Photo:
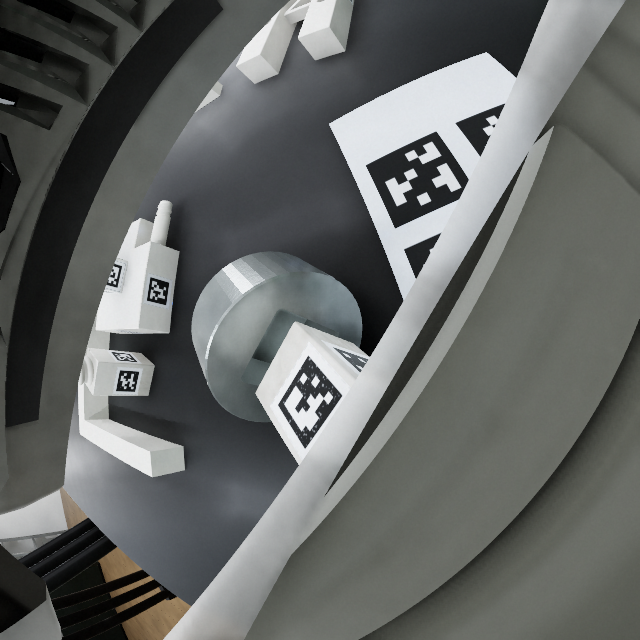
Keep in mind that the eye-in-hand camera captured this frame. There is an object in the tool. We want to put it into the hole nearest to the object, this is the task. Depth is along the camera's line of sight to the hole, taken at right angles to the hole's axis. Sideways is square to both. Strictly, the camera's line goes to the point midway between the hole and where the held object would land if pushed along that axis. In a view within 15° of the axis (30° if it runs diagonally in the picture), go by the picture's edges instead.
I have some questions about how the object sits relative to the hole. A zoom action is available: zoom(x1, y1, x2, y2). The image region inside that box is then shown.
zoom(200, 230, 390, 420)
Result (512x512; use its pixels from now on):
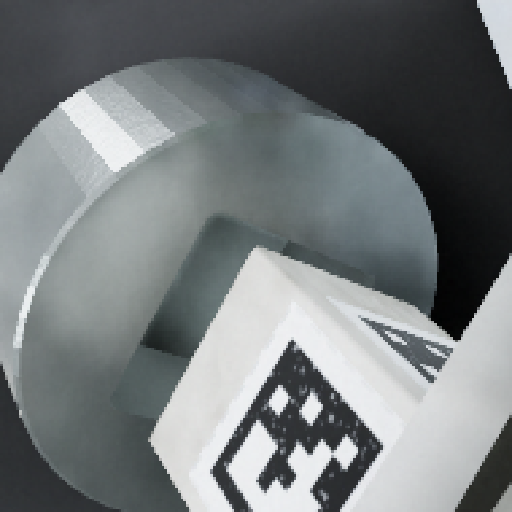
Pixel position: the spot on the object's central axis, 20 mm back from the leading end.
[362, 457]
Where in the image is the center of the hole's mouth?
[247, 340]
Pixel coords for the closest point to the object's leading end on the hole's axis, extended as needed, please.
[286, 386]
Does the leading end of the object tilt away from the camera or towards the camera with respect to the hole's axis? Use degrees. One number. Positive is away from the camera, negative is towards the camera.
0
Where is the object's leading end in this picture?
[285, 370]
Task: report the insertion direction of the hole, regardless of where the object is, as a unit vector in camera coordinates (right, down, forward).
[-0.50, -0.42, 0.76]
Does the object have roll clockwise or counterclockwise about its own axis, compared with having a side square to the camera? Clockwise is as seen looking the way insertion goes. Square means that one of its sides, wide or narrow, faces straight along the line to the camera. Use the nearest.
counterclockwise
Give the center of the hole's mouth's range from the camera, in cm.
12.7 cm
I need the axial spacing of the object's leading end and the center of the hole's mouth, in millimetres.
12 mm
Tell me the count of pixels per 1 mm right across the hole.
6.7
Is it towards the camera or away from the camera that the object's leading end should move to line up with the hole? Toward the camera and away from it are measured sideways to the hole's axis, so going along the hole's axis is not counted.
away
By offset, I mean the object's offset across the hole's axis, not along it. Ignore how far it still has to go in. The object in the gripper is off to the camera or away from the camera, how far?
To the camera, 3 mm.
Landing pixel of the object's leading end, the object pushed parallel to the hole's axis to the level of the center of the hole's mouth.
[246, 325]
